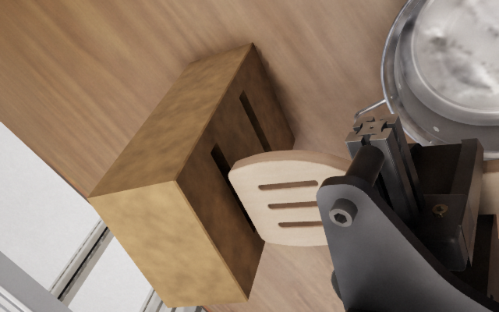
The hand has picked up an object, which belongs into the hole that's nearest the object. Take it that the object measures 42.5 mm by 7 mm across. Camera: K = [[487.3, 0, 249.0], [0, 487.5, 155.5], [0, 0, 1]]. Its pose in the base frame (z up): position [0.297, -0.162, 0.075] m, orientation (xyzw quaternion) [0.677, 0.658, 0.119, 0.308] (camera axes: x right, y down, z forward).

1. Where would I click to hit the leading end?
(247, 203)

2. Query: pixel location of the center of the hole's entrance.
(236, 189)

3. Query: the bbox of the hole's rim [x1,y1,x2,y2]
[210, 141, 258, 233]

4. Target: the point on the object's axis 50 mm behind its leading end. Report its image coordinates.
(367, 195)

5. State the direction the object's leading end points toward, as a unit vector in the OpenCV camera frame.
[-0.84, 0.11, 0.54]

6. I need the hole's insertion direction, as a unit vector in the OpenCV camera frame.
[-0.89, 0.19, 0.42]

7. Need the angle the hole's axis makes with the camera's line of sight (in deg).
63.0°

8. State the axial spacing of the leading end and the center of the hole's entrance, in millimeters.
5 mm

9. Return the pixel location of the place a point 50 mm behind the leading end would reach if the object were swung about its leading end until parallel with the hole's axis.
(370, 182)

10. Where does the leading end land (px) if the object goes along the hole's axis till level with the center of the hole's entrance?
(236, 205)

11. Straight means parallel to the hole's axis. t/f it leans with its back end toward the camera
true

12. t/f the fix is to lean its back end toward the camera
false

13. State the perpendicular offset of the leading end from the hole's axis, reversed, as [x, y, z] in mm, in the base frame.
[-3.7, -1.2, -5.6]

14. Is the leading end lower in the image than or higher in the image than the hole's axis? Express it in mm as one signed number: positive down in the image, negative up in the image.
6

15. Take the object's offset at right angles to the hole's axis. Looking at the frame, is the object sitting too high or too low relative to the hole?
Too low

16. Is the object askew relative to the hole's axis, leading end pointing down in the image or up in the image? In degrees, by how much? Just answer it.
up, 4.7°

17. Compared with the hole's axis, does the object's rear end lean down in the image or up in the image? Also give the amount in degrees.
down, 4.7°

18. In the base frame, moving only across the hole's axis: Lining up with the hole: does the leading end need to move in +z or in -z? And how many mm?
-z, 6 mm

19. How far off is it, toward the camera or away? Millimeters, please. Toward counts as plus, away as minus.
+2 mm

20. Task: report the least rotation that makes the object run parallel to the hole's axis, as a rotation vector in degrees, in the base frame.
[-8, -3, 0]

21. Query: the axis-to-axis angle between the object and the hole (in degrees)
8.8°
